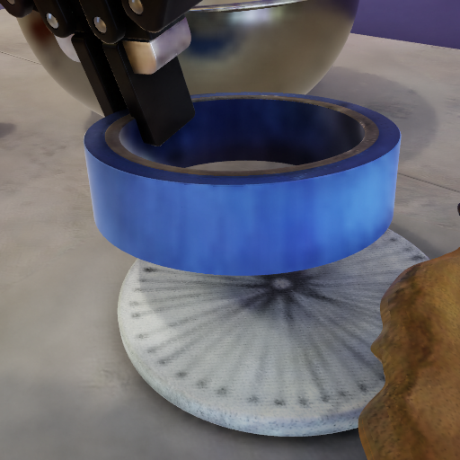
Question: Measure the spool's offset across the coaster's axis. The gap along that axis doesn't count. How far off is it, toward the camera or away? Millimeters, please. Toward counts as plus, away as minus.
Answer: -16 mm

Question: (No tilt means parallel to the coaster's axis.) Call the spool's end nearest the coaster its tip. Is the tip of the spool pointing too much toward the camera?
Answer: Yes

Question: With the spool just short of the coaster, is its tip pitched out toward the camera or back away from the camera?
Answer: Out toward the camera

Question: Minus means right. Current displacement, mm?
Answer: 12 mm
